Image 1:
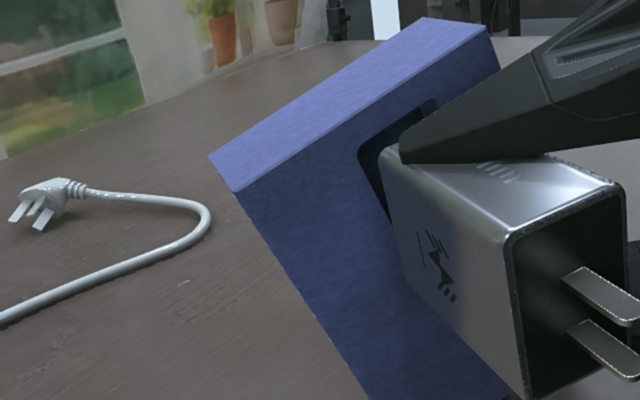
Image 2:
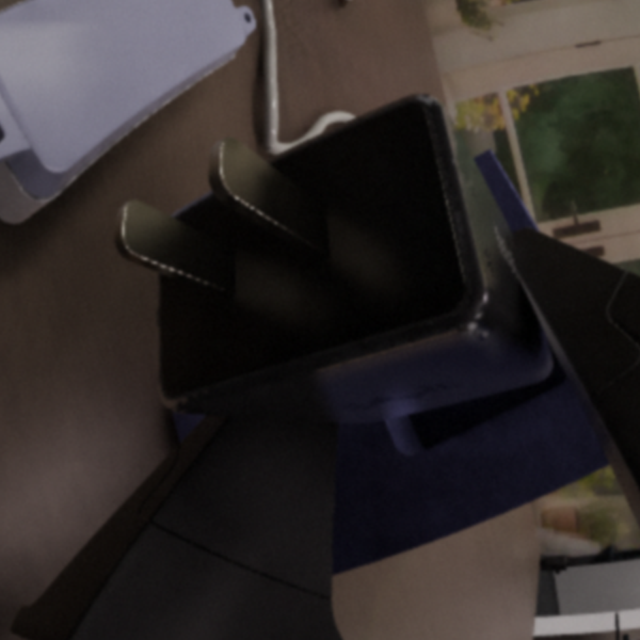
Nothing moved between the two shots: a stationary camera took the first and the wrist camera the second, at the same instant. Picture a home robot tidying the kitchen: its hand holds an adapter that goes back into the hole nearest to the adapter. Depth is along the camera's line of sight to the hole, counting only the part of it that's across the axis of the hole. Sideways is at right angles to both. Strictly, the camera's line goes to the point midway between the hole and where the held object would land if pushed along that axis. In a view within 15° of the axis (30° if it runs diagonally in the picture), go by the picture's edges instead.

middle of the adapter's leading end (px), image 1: [436, 204]
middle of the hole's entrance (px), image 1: [425, 184]
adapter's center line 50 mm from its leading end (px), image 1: [567, 297]
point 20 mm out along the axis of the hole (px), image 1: [464, 208]
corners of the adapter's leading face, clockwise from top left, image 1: [373, 151], [468, 112], [490, 250], [406, 289]
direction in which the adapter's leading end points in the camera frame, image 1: [-0.34, -0.35, 0.87]
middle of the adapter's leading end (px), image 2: [438, 339]
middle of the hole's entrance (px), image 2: [459, 364]
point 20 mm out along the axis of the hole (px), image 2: [429, 353]
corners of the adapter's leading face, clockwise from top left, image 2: [339, 305], [522, 247], [557, 378], [358, 426]
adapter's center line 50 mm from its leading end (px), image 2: [284, 259]
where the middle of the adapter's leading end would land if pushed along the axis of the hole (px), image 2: [455, 348]
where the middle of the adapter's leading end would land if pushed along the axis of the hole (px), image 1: [413, 189]
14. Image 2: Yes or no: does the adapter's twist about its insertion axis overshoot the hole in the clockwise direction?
Yes
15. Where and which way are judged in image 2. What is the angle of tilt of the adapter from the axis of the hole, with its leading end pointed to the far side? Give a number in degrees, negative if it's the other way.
-1
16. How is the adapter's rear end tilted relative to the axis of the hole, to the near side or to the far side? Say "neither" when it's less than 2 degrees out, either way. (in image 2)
neither
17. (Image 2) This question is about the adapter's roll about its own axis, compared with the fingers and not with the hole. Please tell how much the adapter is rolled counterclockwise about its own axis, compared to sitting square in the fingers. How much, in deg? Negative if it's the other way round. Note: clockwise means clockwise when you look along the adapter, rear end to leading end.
-5
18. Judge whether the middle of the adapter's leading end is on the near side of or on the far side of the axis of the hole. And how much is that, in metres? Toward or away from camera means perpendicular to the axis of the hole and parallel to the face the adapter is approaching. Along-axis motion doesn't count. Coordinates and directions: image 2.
far side, 0.0024 m
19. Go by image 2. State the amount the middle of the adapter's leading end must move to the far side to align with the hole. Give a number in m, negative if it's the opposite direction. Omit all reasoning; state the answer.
-0.0024
